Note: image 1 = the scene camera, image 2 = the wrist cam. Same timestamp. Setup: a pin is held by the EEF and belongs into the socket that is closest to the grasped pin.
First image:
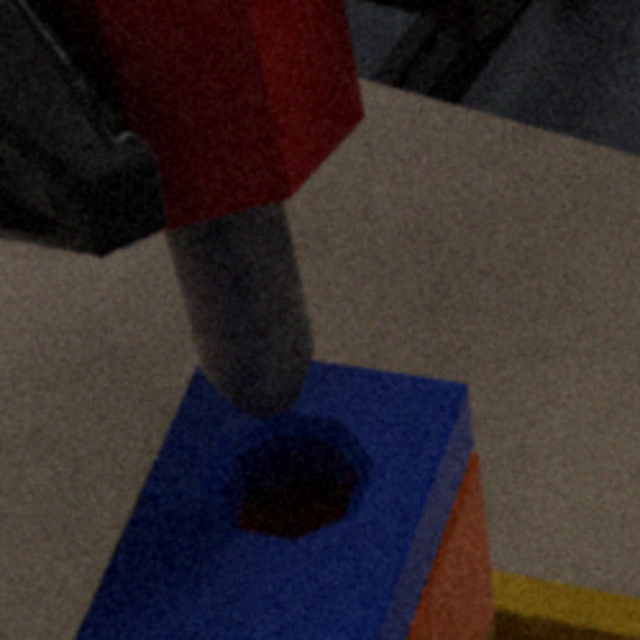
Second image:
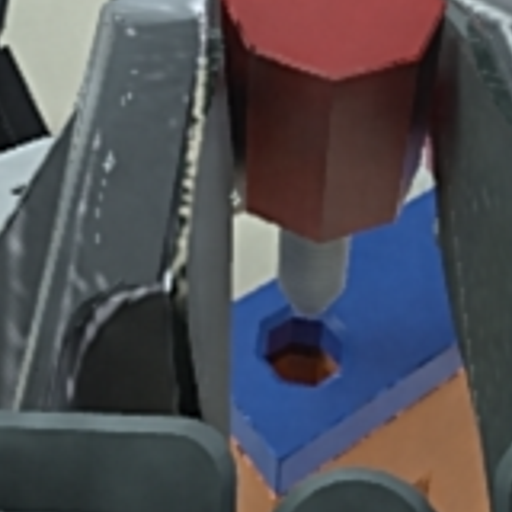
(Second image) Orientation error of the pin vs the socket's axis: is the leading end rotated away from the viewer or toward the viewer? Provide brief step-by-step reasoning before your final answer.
If it were straight, the pin would be seen about 38° from end-on
It's seen about 34° from end-on
Its upper end leans 38 - 34 = 4° toward the viewer, so its leading end points away from the viewer
Answer: Away
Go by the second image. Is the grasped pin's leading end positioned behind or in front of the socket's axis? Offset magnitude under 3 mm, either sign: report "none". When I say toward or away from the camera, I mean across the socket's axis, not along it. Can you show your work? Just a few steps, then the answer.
The second image: leading end at [309, 299], socket at [303, 345]
The first image: leading end at [267, 397], socket at [287, 475]
Let g be the gap along the axis, d the offset away from the second image's camera, and s the offset to the right in the second image
s ≈ 0.2 mm
In the second image it looks 4.4 mm out along the axis: 0.58 g + 0.81 d = 4.4
In the first image it looks 4.9 mm out along the axis: 0.64 g - 0.71 d - 0.28 s = 4.9
Solving: g = 7.7 mm, d = -0.1 mm
Answer: none
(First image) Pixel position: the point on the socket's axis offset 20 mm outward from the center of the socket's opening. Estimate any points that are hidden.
[242, 256]
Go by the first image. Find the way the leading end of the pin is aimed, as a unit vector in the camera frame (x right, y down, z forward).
[0.26, 0.69, 0.67]
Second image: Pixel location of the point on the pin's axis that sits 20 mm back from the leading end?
[319, 172]
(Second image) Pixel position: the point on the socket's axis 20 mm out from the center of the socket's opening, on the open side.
[313, 216]
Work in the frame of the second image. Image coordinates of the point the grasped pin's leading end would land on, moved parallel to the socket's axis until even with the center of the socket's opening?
[305, 345]
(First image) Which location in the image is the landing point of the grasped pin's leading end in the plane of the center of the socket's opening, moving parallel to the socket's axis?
[284, 476]
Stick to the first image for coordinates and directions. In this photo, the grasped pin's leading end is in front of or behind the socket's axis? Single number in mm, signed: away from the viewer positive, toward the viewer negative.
0.0
